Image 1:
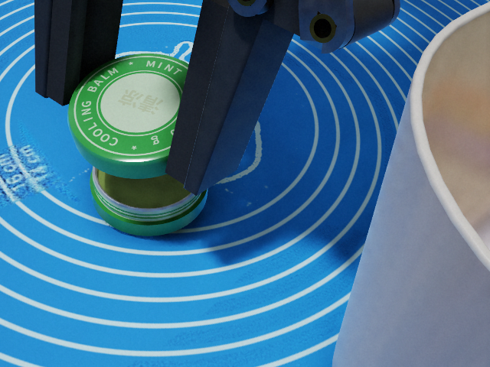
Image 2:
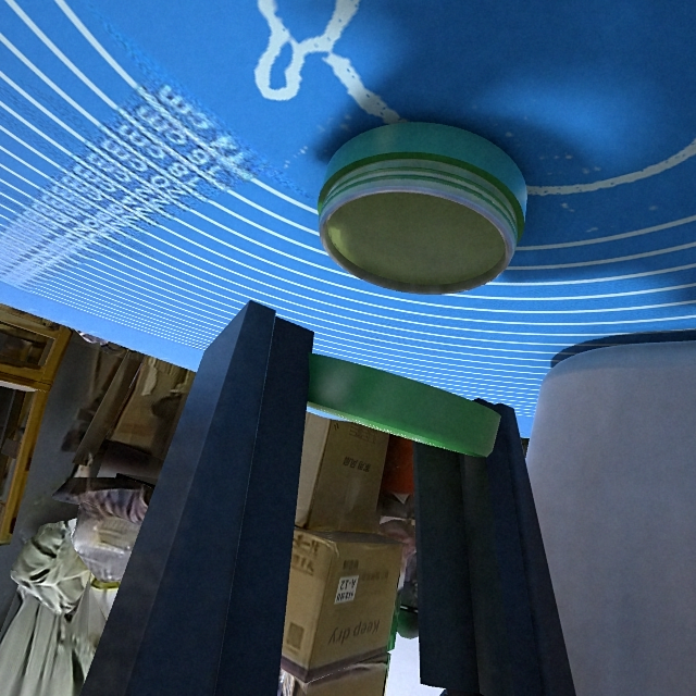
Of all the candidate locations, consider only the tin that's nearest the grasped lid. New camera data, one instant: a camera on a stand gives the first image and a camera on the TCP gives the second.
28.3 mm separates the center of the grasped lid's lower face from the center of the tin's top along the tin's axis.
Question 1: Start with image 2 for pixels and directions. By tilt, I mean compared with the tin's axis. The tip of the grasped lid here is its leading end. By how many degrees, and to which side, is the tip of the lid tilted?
6° to the right

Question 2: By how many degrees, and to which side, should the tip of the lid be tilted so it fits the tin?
6° to the left

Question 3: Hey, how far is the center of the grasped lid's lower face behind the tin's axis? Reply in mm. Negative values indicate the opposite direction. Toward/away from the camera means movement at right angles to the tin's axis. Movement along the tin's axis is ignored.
5.2

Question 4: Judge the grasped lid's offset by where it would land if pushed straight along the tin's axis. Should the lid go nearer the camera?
Yes

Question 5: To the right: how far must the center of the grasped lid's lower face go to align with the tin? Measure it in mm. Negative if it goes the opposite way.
0.5

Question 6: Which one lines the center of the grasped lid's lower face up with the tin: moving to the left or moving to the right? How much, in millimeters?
Right, 0.5 mm

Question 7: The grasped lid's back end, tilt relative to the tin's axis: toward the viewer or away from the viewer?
Away

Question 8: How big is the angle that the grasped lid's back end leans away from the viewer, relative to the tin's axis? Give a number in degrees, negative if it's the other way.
8
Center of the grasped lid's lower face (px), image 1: (144,120)
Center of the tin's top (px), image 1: (149,167)
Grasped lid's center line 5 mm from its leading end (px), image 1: (142,110)
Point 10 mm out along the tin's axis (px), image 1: (148,148)
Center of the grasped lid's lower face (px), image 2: (385,384)
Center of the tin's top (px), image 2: (411,252)
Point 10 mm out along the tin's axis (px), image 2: (403,294)
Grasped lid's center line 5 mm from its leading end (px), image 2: (378,408)
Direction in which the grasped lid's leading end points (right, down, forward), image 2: [0.29, -0.94, 0.15]
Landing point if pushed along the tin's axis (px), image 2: (406,264)
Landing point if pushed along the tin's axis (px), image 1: (146,177)

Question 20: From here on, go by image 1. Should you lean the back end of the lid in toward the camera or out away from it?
away

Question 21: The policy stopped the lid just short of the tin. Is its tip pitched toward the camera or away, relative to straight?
Its tip is pitched away from the camera.
